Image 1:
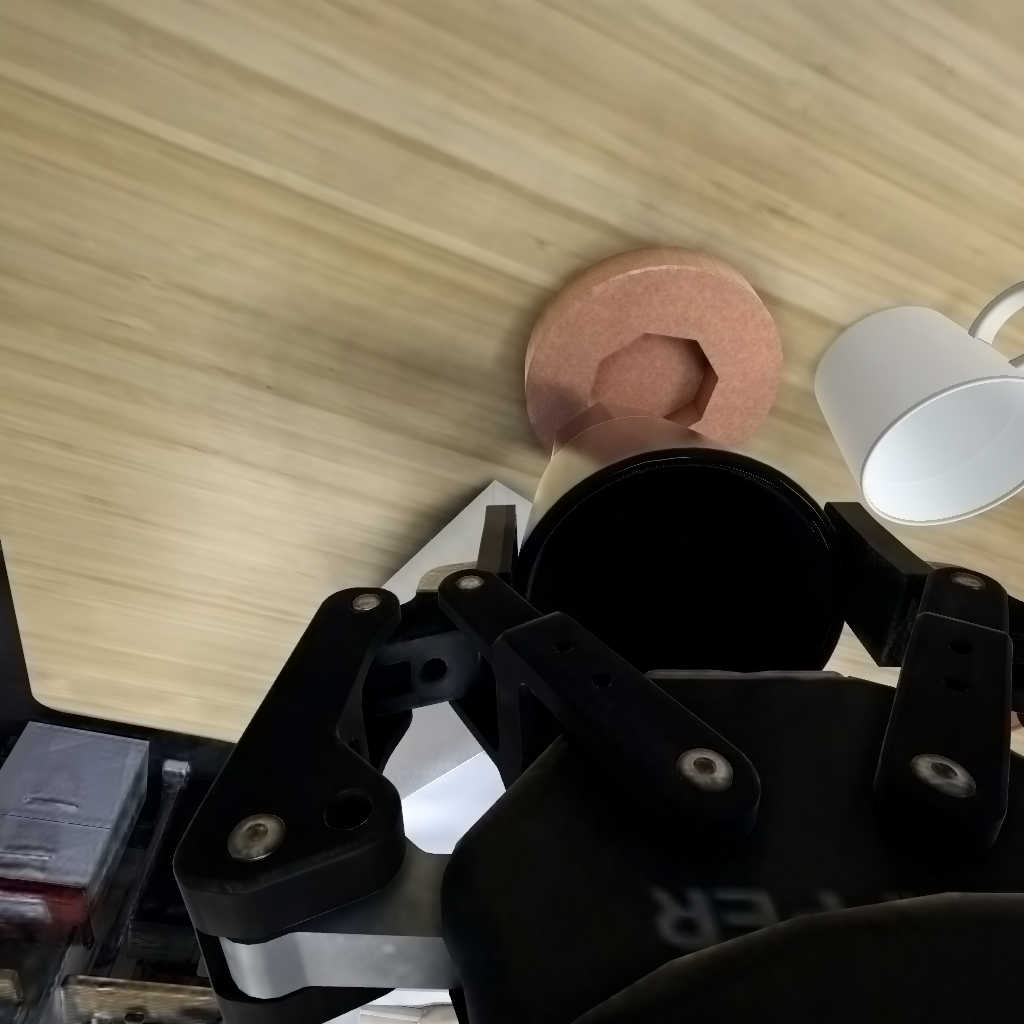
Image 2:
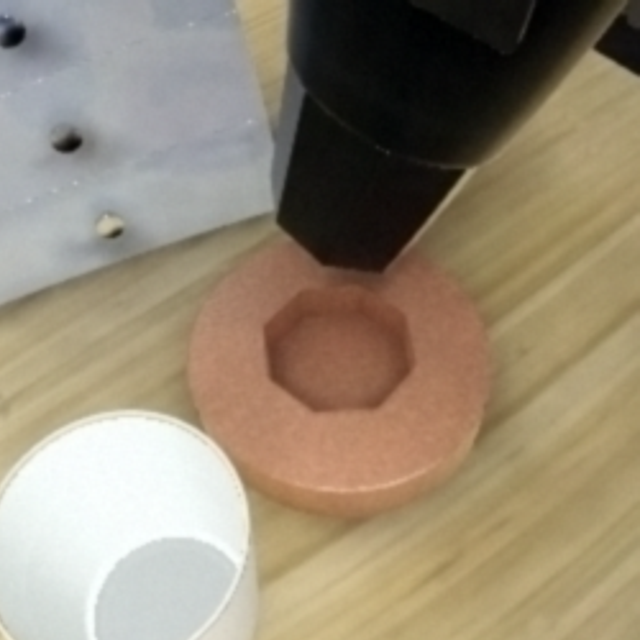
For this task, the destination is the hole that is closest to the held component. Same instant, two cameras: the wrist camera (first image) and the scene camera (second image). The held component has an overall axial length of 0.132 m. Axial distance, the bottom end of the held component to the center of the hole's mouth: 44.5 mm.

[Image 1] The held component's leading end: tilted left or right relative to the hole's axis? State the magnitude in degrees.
5.5° left
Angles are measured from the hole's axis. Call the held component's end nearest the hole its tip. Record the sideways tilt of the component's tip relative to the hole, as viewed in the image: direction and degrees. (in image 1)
Left, 5.5°
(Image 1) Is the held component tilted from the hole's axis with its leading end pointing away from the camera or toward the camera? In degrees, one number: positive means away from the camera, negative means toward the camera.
22.3
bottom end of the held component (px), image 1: (609, 463)
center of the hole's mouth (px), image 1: (651, 391)
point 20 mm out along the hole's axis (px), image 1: (659, 415)
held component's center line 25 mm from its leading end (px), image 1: (617, 480)
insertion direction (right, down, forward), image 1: [0.00, -0.67, 0.74]
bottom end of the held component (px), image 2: (342, 208)
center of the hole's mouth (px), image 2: (338, 344)
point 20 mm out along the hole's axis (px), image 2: (335, 309)
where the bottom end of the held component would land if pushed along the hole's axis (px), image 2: (350, 294)
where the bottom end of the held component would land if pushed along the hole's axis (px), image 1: (599, 405)
